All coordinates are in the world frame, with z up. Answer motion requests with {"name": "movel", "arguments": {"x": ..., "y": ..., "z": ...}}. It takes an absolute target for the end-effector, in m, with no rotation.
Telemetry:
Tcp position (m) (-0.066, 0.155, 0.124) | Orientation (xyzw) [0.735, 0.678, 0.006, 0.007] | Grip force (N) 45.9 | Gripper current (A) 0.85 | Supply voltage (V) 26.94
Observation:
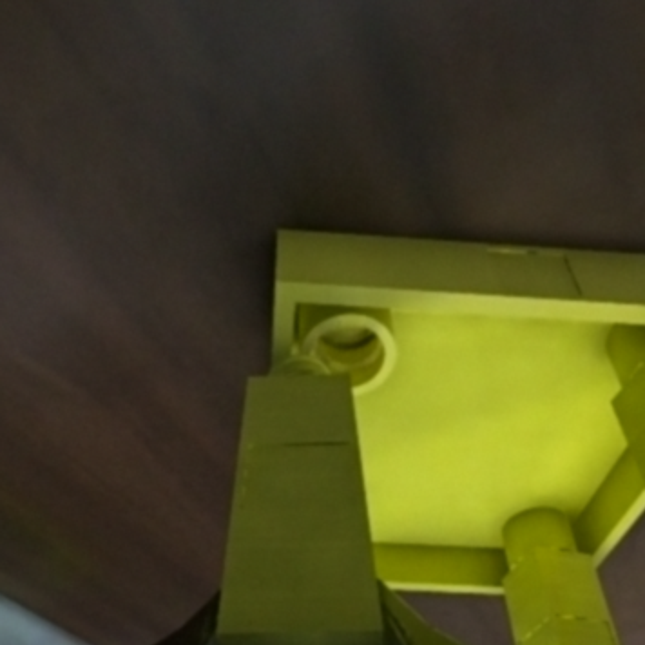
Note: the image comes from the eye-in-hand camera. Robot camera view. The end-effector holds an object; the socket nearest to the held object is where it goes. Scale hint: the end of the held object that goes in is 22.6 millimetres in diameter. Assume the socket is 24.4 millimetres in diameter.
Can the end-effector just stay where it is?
{"name": "movel", "arguments": {"x": -0.066, "y": 0.155, "z": 0.124}}
